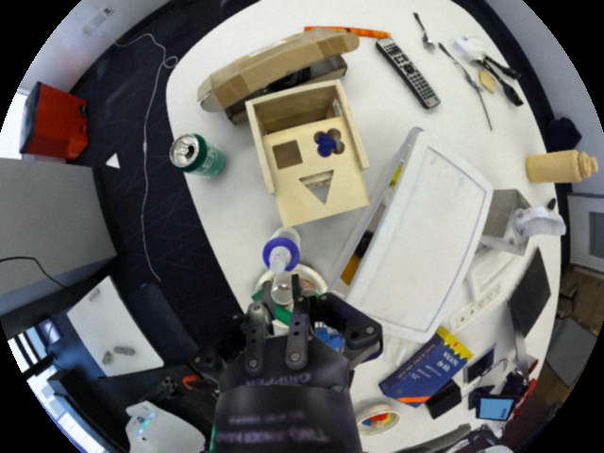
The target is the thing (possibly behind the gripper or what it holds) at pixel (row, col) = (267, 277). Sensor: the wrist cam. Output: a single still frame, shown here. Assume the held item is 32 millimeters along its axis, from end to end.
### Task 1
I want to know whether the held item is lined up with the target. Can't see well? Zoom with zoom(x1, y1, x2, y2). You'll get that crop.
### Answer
zoom(240, 210, 340, 310)
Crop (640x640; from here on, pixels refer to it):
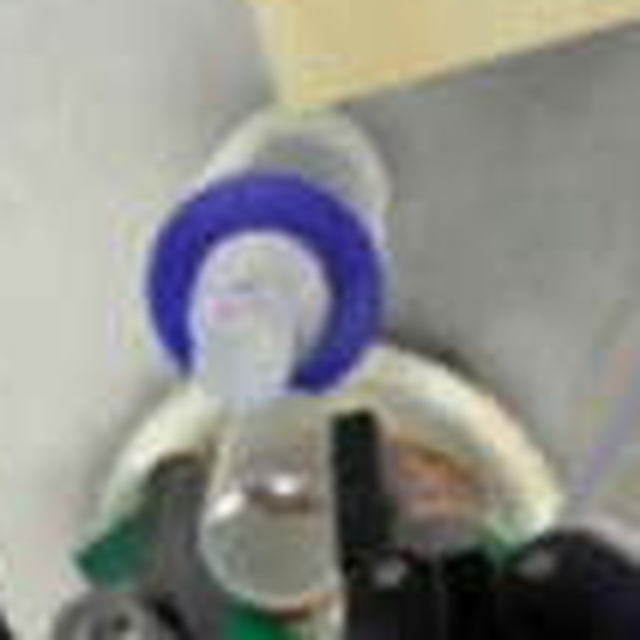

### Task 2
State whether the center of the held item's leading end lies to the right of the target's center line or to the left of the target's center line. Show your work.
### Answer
Leading end at [292, 457], target at [240, 365]
Gap along the axis ≈ 17.5 mm
Pushed straight on, it lands at [299, 422]
Its miss has a component of 71.8 px right
Scale that way ≈ 5.69 px/mm
Offset = 71.8 / 5.69 = 12.6 mm
Answer: Right

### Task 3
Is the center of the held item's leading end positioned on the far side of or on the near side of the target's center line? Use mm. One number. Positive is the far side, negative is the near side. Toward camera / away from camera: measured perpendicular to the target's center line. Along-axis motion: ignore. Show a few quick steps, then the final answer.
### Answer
Leading end at [292, 457], target at [240, 365]
Gap along the axis ≈ 17.5 mm
Pushed straight on, it lands at [299, 422]
Its miss has a component of 38.8 px to the far side
Scale that way ≈ 5.39 px/mm
Offset = 38.8 / 5.39 = 7.2 mm
Answer: 7.2
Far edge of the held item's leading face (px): [274, 521]
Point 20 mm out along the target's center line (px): [227, 401]
